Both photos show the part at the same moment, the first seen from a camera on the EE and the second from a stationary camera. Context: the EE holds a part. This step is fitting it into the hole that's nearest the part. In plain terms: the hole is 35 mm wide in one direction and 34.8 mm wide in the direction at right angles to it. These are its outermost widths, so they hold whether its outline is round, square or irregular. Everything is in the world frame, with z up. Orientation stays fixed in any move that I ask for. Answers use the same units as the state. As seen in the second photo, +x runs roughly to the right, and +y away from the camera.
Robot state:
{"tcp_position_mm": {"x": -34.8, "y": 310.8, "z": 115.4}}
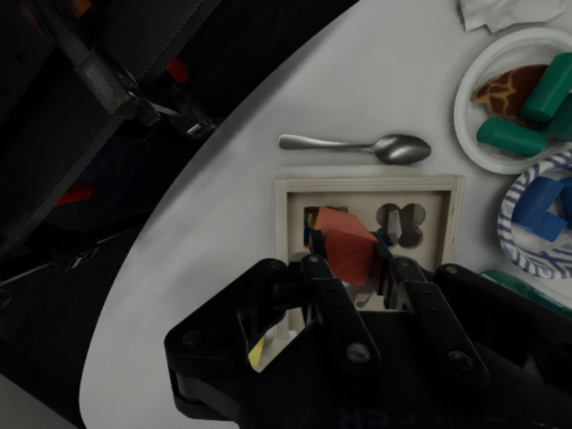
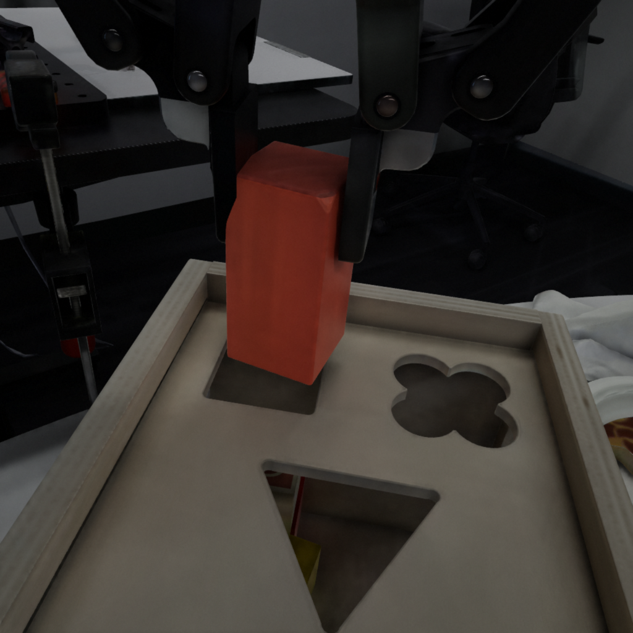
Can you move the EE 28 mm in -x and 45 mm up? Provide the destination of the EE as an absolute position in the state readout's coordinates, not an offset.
{"x": -62.8, "y": 310.8, "z": 160.4}
